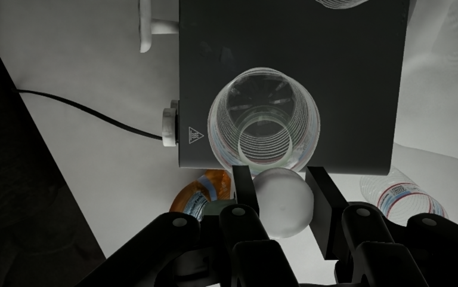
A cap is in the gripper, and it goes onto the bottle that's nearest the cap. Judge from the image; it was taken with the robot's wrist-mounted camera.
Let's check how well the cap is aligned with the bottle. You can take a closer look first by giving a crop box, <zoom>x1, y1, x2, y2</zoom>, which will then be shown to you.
<zoom>140, 57, 370, 287</zoom>
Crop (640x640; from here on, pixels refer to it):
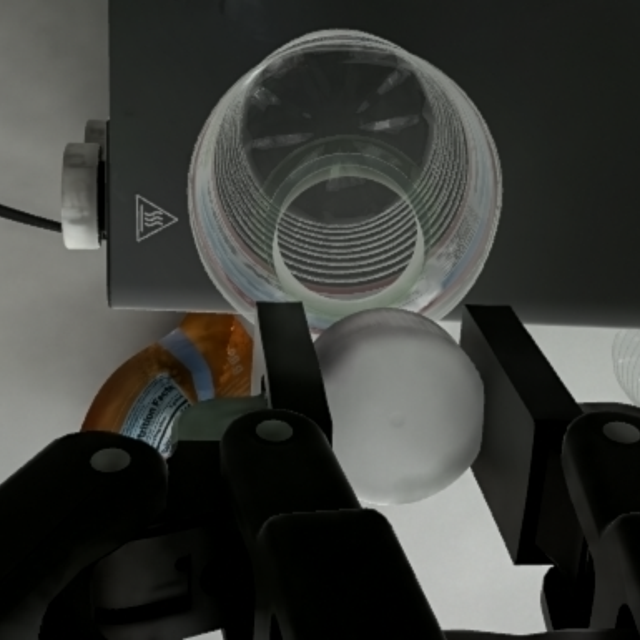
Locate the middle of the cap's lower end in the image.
(382, 395)
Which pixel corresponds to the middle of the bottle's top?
(346, 236)
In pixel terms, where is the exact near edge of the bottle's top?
(338, 153)
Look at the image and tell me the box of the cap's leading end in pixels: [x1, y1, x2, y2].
[293, 307, 471, 480]
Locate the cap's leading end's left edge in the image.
(293, 407)
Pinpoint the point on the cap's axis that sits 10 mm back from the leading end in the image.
(395, 417)
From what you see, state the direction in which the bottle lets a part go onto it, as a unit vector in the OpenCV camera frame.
[0.07, -0.22, 0.97]
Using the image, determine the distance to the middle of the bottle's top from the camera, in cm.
18.4 cm
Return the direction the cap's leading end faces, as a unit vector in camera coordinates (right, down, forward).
[-0.06, -0.17, 0.98]
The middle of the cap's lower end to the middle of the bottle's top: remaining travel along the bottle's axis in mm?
Unclear from nearly end-on: roughly 7 to 26 mm. A side view would settle it.
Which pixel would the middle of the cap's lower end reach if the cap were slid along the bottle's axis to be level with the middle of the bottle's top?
(376, 348)
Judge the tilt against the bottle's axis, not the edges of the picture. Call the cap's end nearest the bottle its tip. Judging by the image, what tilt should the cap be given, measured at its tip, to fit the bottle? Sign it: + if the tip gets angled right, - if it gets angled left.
8°
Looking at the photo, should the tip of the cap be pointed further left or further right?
It should be pointed further right.
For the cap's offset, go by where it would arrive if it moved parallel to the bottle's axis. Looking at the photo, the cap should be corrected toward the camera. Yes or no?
Yes
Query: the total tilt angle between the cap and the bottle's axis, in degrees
8 deg
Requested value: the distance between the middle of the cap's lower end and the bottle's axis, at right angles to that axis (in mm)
20.2 mm
